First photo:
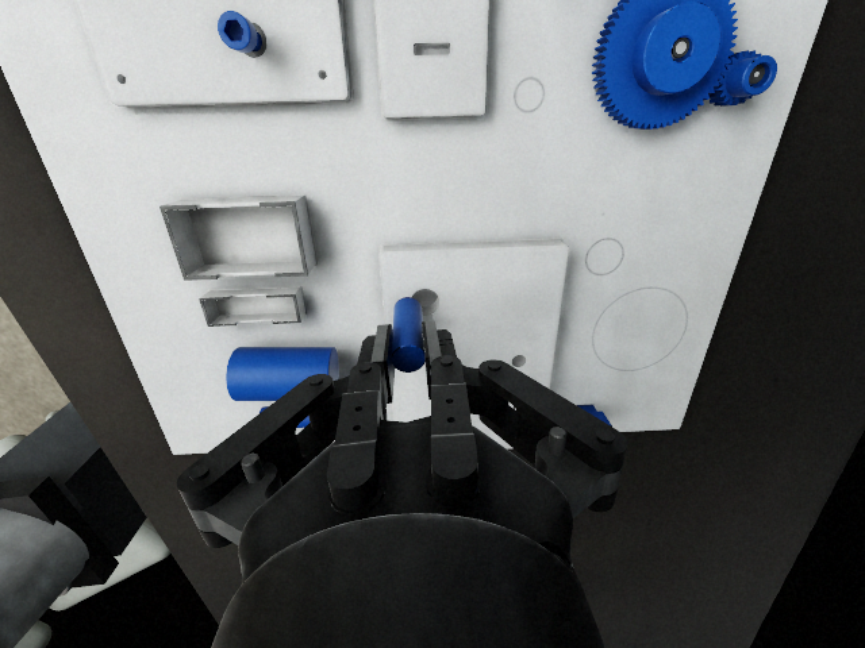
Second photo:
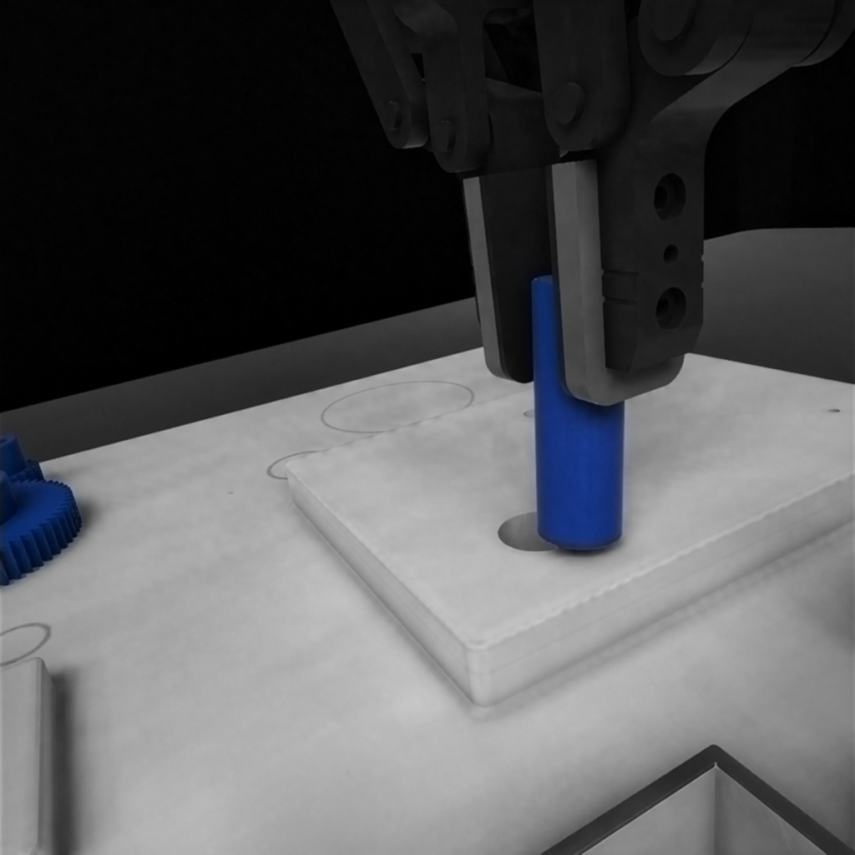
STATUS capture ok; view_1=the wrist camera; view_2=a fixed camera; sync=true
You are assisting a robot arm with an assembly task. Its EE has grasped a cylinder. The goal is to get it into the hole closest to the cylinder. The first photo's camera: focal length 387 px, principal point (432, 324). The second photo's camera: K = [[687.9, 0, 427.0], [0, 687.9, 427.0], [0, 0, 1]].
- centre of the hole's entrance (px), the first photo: (425, 302)
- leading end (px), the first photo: (407, 309)
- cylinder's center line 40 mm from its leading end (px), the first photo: (408, 348)
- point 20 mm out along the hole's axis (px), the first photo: (426, 317)
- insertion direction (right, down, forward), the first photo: [-0.04, -0.45, 0.89]
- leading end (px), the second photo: (579, 531)
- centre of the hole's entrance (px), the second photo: (538, 529)
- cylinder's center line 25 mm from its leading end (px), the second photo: (578, 408)
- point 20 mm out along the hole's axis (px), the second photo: (531, 440)
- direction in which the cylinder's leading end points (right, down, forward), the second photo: [0.07, 0.95, 0.29]
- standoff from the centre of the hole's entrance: 2.9 mm
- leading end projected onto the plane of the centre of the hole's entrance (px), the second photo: (580, 544)
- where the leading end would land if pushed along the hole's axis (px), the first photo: (407, 307)
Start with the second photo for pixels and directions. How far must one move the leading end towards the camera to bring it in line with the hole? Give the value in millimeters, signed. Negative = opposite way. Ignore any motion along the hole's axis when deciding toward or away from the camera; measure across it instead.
-6.8
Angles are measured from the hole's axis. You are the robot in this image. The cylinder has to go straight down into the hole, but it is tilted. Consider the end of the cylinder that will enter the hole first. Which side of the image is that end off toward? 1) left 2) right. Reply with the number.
1
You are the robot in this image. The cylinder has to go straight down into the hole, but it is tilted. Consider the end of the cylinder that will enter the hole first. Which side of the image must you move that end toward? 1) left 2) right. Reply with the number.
2
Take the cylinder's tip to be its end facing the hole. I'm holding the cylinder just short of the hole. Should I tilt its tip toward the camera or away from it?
Away from the camera.
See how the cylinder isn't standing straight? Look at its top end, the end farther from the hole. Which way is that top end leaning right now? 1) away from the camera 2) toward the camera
1
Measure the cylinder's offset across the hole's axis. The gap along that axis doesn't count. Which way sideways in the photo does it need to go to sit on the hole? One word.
left
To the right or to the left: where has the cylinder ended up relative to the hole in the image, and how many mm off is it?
To the right, 8.0 mm
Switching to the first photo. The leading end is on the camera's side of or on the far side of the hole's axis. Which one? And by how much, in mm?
far side, 2.7 mm
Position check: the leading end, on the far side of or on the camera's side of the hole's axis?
far side
